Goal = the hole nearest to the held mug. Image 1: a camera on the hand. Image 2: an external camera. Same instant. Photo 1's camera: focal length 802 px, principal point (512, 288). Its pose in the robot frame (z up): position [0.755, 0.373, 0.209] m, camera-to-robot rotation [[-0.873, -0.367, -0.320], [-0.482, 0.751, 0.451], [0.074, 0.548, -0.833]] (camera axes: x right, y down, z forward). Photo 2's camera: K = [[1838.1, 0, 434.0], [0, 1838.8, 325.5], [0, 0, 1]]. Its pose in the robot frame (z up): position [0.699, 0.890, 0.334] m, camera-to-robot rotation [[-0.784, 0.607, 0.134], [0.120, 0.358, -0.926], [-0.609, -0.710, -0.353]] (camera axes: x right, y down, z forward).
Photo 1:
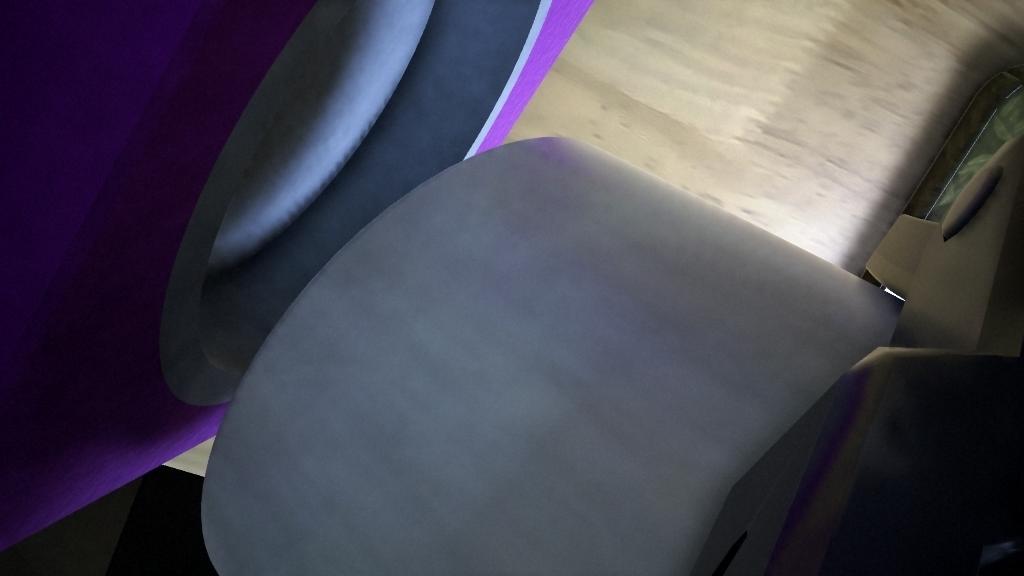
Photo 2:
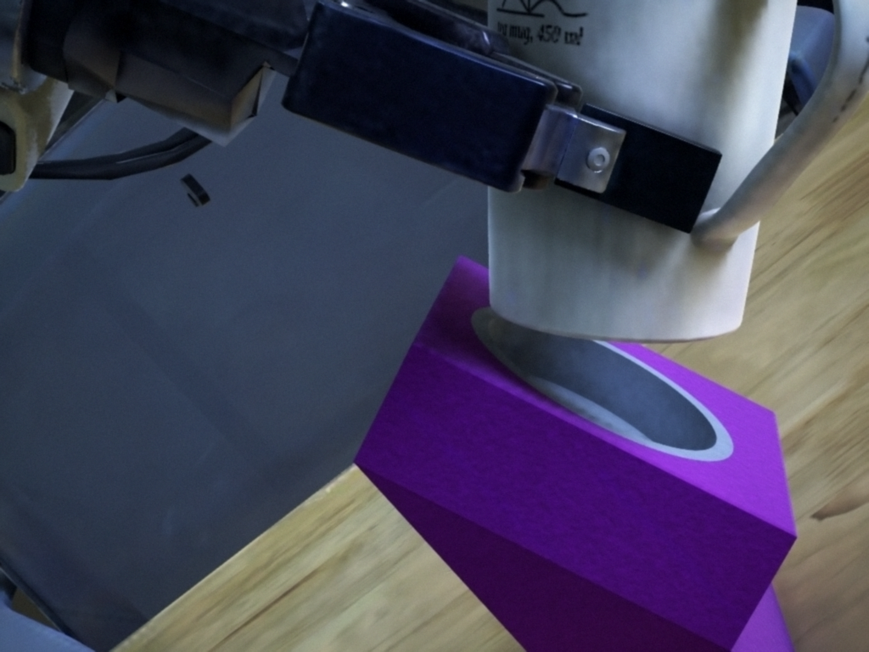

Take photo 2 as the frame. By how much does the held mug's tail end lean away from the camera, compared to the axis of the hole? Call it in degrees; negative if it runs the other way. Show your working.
If it were straight, the held mug would be seen about 77° from end-on
It's seen about 78° from end-on
Its tail end leans 78 - 77 = 1° away from the camera, so its leading end points towards the camera
=> 1
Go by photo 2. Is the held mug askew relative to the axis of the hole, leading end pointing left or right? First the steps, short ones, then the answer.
Leading end at (614, 315)
50 mm back along its center line: (629, 132)
If it were straight, that would be at (700, 153)
The difference has a component of 73.0 px left
At about 3.77 px/mm, that's 73.0 / 3.77 = 19.4 mm
Its tail end leans asin(19.4 / 50) = 23° that way, so its leading end points right
=> Right
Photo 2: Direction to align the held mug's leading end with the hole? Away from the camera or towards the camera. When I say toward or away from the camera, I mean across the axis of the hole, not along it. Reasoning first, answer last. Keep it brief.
Photo 2: leading end at (614, 315), hole at (602, 380)
Photo 1: leading end at (445, 375), hole at (397, 149)
Let g be the gap along the axis, d the offset away from photo 2's camera, and s the offset to the right in photo 2
s ≈ -5.6 mm
In photo 2 it looks 17.1 mm out along the axis: 0.97 g + 0.26 d = 17.1
In photo 1 it looks 20.2 mm across the axis (down is positive): -1.0 d - 0.05 s = 20.2
Solving: g = 23.0 mm, d = -19.9 mm
=> Away
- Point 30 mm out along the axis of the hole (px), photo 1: (581, 276)
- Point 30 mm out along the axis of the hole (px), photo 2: (651, 290)
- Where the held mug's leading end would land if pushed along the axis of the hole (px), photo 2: (576, 388)
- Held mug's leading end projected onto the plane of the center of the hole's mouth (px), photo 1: (301, 271)
